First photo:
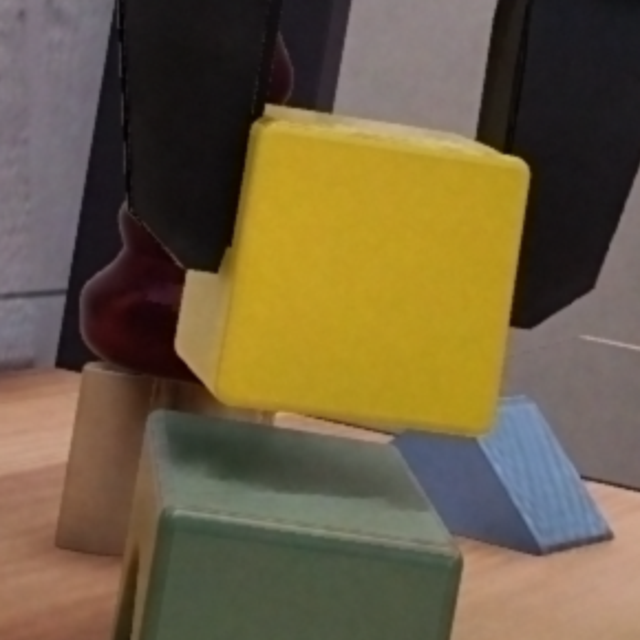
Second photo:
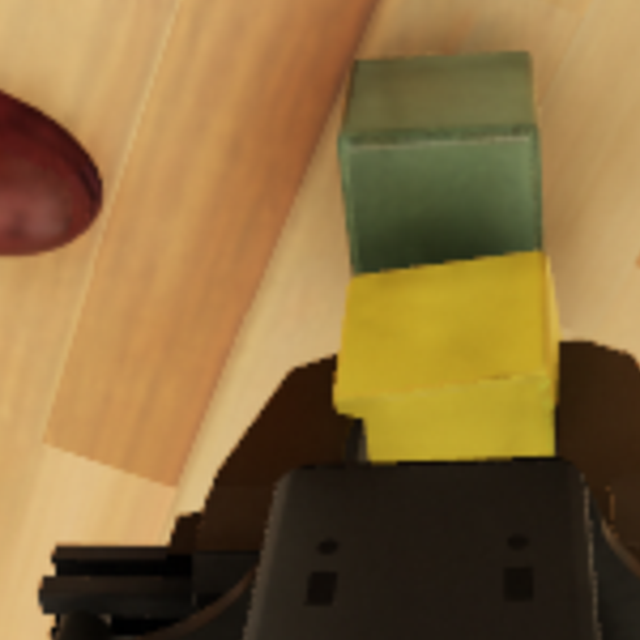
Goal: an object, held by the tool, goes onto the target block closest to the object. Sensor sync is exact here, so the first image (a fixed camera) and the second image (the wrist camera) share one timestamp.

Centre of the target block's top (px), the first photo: (293, 470)
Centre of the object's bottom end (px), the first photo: (327, 397)
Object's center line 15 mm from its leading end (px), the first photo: (350, 258)
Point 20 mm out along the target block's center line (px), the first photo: (325, 285)
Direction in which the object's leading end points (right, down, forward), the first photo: [-0.17, 0.98, 0.08]
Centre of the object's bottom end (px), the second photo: (463, 339)
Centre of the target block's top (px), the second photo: (450, 308)
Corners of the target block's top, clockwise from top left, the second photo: (334, 139), (540, 129), (549, 453), (373, 459)
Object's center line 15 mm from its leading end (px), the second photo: (462, 403)
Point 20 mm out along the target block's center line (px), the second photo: (448, 389)
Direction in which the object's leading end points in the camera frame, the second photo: [0.02, -0.52, 0.85]
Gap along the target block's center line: 8 mm
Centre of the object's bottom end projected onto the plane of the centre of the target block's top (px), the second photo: (464, 307)
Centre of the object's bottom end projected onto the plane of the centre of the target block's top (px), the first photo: (313, 473)
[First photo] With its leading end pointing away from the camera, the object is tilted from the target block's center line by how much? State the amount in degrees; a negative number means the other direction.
+1
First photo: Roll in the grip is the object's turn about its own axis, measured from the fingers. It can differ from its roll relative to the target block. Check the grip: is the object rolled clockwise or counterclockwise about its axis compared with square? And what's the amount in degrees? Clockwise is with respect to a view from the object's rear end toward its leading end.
7 degrees counterclockwise
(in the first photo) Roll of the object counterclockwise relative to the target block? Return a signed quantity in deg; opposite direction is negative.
+7
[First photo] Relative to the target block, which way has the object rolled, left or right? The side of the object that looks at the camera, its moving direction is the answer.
Right
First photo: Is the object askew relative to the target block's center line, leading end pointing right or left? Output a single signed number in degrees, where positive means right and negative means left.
0
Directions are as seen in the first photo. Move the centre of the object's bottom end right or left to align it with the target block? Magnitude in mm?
2 mm left
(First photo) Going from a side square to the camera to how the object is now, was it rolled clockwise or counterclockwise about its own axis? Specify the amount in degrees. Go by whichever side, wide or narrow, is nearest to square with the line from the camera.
13 degrees counterclockwise
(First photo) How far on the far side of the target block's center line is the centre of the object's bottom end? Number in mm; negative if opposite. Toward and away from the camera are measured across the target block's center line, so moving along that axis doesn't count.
0
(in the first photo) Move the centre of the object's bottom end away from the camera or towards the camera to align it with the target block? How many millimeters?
0 mm
